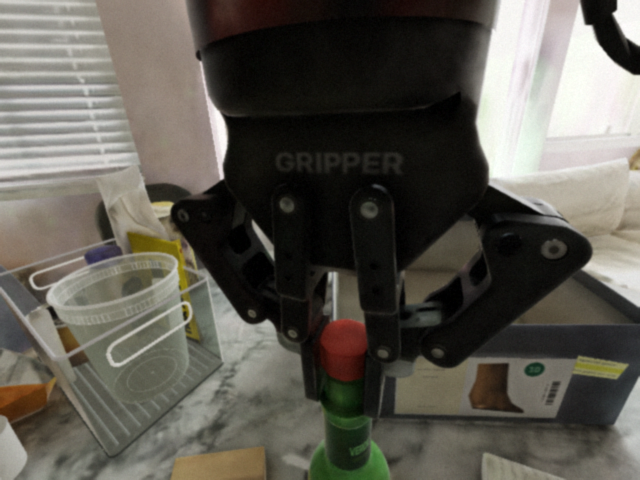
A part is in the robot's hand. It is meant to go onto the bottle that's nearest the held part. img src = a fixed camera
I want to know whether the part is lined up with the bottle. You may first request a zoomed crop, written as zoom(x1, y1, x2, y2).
zoom(290, 280, 390, 380)
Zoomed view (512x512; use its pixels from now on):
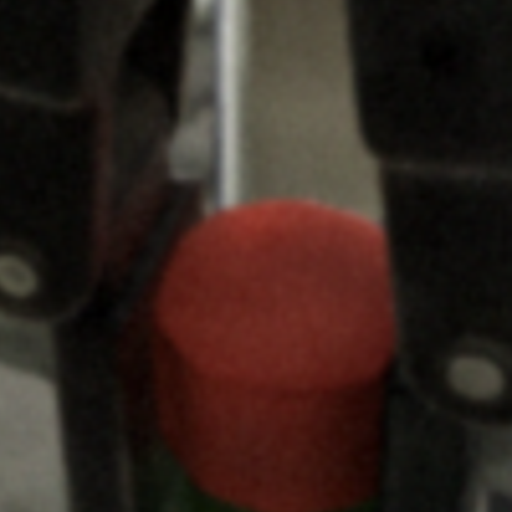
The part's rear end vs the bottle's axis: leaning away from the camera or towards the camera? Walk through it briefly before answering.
Leading end at (288, 406)
10 mm back along its center line: (286, 325)
If it were straight, that would be at (287, 319)
The difference has a component of 5.9 px towards the camera
At about 8.13 px/mm, that's 5.9 / 8.13 = 0.7 mm
Its rear end leans asin(0.7 / 10) = 4° that way, so its leading end points away from the camera
Answer: Towards
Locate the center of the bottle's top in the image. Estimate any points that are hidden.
(290, 445)
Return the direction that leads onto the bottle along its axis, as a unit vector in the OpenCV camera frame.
[0.04, 0.92, 0.38]
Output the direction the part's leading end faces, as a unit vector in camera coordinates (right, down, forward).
[0.06, 0.89, 0.45]
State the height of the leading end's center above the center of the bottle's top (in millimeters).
4.3 mm
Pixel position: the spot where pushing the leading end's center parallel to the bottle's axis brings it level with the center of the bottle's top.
(288, 441)
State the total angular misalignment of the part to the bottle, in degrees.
4°
